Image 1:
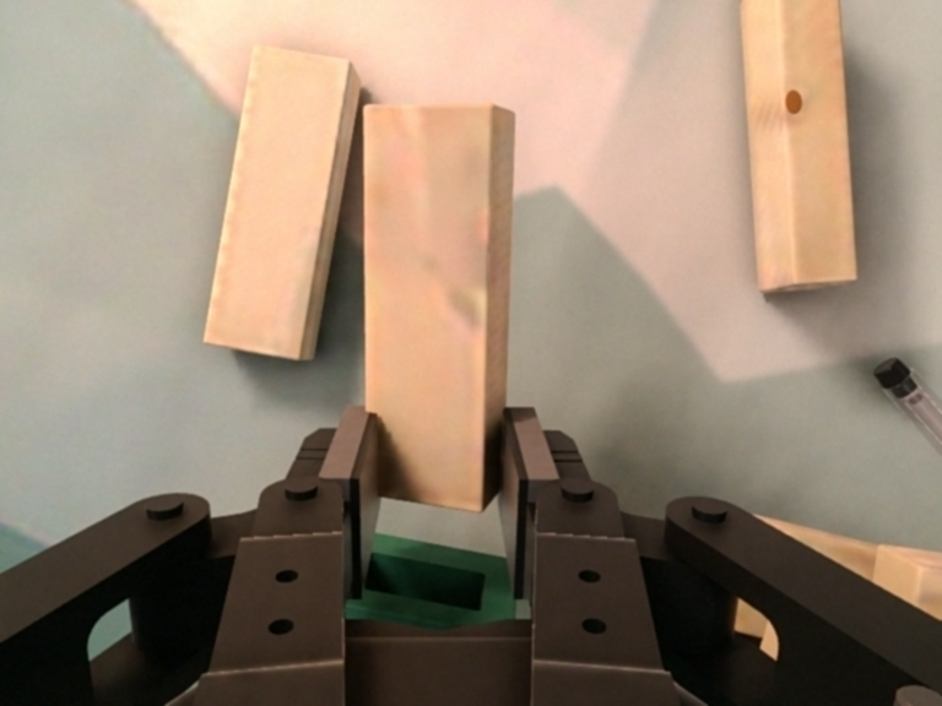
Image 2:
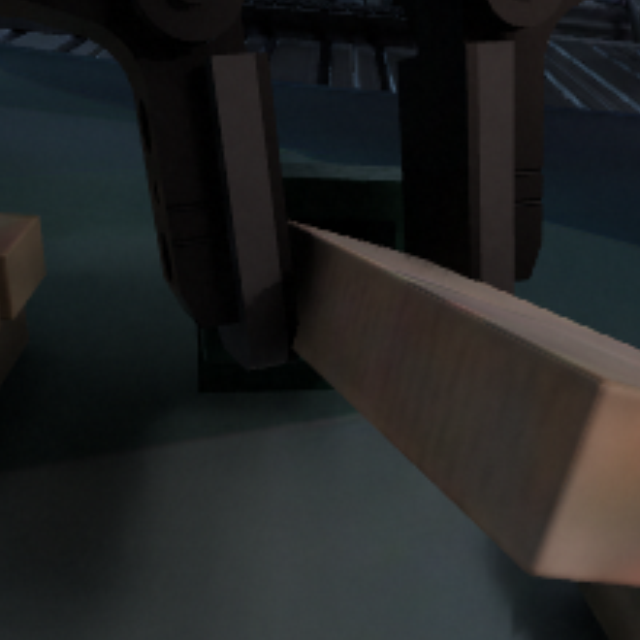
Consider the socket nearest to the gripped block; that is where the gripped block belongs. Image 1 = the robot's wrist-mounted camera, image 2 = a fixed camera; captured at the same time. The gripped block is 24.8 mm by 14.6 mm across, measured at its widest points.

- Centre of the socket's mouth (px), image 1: (423,580)
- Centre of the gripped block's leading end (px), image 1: (436,492)
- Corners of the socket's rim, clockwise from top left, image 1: (370,551), (485,573), (481,611), (355,587)
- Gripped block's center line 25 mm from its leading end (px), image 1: (437,373)
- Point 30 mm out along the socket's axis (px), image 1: (445,446)
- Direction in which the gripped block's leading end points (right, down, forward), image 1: [-0.02, 0.98, 0.21]
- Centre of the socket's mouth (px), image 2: (321,264)
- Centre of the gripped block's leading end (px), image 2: (347,288)
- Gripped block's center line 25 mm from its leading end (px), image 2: (415,330)
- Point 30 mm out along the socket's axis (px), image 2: (358,304)
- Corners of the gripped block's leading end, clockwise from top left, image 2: (283,218), (432,260), (404,350), (256,317)
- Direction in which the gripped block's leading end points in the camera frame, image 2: [-0.35, -0.36, 0.86]
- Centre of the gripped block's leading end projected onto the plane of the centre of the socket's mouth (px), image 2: (323,263)
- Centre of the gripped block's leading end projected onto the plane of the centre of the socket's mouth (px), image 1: (421,580)

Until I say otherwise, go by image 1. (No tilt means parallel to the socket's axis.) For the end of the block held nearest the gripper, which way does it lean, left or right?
left

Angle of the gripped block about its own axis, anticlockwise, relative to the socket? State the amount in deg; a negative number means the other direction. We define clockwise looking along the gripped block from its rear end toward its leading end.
-15

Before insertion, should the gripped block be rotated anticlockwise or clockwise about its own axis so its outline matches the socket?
Anticlockwise

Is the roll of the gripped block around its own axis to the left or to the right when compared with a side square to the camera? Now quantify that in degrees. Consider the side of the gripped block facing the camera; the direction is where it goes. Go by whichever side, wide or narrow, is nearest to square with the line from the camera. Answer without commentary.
21° left

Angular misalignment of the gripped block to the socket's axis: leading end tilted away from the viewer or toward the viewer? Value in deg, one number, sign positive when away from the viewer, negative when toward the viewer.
-1

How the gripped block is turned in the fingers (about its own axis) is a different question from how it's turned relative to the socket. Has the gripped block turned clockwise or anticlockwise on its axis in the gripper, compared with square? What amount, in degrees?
21° clockwise
